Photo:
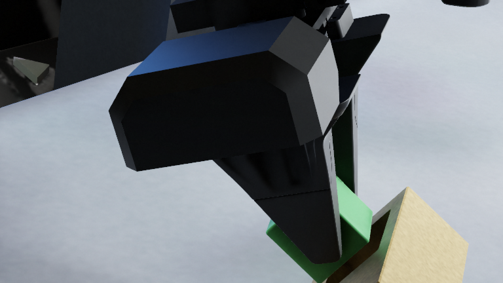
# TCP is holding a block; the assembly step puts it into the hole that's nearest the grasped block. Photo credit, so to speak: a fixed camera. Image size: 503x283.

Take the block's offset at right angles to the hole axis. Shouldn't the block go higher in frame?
Yes
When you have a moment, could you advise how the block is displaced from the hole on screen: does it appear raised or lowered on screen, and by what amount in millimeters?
Lowered, 1.0 mm
